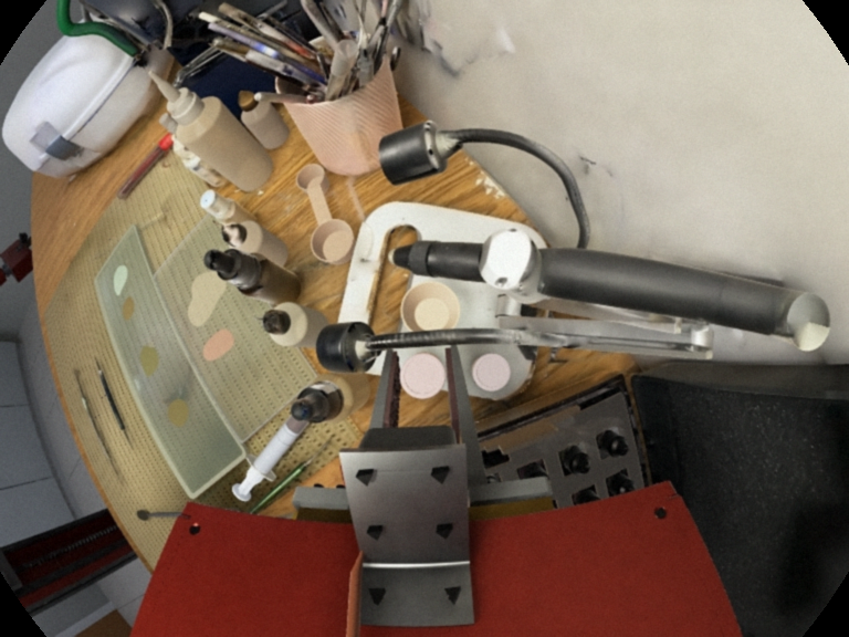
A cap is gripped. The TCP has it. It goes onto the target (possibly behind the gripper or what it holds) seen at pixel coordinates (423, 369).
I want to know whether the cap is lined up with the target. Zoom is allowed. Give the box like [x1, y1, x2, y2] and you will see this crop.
[370, 300, 490, 420]
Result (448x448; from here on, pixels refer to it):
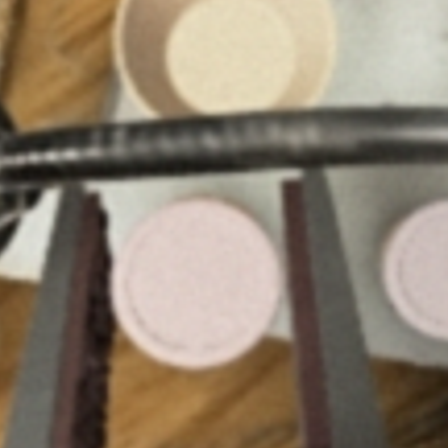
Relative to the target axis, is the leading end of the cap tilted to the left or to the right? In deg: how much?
Can't tell exactly from this view: somewhere between 24° left and 4° right. A closer look or another angle would help.
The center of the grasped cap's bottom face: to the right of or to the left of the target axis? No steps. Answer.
right
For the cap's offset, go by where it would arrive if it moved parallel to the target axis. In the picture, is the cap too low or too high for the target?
It's too low in the picture.
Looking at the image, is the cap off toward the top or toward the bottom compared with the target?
It's off toward the bottom of the image.
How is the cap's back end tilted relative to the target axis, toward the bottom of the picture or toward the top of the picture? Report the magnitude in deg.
Unclear from this view: probably between 18° up and 10° down. A closer look or another angle would help.
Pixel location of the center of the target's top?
(199, 258)
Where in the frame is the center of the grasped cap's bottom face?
(198, 285)
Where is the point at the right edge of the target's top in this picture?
(265, 258)
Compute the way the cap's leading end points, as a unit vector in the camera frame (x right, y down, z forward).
[0.06, 0.24, 0.97]
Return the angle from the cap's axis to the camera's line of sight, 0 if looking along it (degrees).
6
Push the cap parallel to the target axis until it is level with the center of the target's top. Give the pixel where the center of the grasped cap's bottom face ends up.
(211, 271)
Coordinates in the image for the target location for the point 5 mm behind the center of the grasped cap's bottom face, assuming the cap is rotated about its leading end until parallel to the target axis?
(195, 288)
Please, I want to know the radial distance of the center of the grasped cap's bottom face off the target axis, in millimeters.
2.9
